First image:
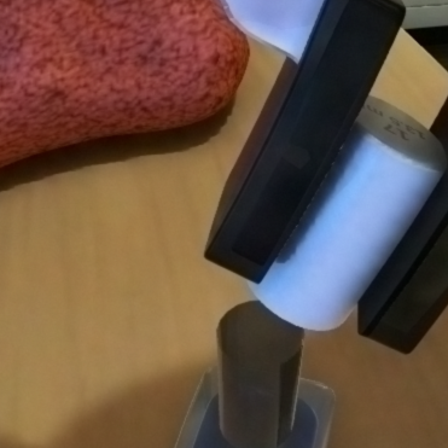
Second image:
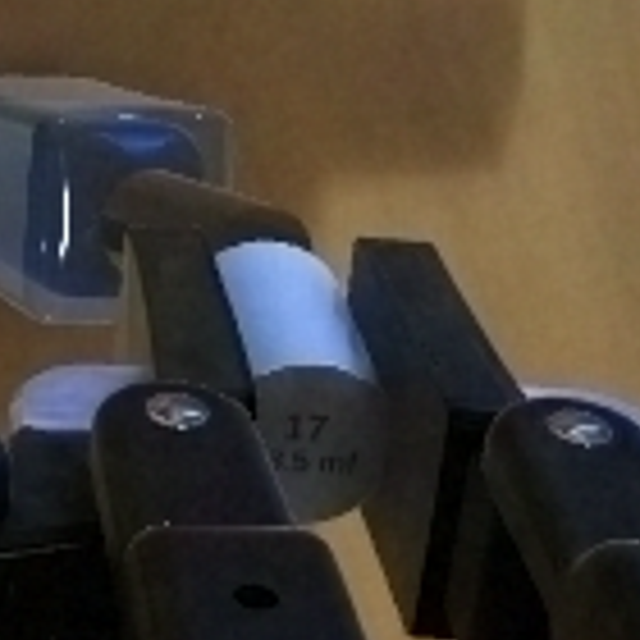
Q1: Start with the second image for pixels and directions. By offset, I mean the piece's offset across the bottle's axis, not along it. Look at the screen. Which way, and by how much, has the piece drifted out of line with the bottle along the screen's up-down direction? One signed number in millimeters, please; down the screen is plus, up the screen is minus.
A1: +5 mm
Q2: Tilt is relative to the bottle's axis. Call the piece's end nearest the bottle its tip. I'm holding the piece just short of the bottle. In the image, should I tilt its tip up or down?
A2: Down
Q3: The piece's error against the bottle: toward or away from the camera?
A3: Toward
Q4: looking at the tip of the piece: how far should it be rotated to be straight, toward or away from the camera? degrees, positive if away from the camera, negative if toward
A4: -18°
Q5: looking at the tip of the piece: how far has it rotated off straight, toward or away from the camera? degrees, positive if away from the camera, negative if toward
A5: +18°
